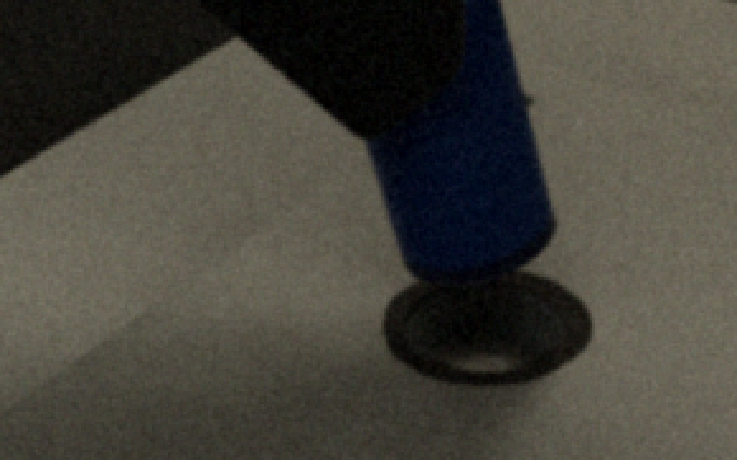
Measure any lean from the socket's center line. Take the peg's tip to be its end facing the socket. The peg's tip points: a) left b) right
b
